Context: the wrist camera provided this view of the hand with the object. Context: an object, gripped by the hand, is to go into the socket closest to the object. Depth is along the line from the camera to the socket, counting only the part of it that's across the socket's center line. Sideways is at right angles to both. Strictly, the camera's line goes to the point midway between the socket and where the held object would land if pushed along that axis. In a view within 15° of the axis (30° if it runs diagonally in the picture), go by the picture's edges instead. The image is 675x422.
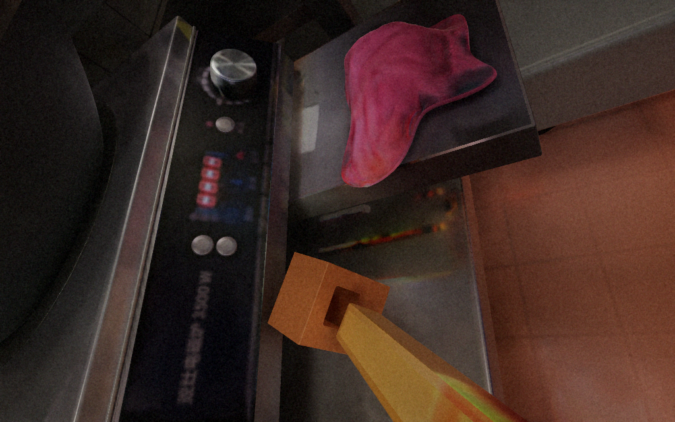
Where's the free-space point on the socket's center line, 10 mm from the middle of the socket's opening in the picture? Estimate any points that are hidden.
(351, 313)
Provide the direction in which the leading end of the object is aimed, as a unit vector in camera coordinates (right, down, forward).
[-0.27, -0.01, 0.96]
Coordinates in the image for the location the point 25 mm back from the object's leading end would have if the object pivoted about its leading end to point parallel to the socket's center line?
(383, 338)
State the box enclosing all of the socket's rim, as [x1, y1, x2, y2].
[322, 285, 360, 331]
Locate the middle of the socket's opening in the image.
(342, 309)
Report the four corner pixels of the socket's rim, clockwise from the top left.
(336, 285), (360, 294), (348, 331), (322, 325)
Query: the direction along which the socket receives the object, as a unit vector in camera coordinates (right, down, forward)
[-0.61, -0.06, 0.79]
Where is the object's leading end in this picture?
(356, 324)
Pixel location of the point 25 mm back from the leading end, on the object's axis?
(370, 338)
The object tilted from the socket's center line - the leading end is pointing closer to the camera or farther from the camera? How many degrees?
20.5° farther
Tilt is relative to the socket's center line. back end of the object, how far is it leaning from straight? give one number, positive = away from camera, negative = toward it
-20.5°
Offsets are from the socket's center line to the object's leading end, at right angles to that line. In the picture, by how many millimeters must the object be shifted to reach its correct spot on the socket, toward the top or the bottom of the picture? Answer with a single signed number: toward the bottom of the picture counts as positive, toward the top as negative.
-5 mm
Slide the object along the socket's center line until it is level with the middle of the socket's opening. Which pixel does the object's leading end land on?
(345, 319)
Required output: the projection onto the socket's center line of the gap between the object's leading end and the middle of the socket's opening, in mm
12
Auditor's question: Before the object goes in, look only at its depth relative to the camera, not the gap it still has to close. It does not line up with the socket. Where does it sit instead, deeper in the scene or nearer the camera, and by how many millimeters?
Deeper in the scene, 6 mm
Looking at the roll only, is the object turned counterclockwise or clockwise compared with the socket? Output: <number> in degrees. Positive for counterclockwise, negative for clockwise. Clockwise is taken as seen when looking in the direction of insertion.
1.0
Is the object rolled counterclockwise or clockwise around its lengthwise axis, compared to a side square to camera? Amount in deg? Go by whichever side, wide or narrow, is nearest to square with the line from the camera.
24.1° counterclockwise
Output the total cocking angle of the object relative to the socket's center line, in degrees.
22.0
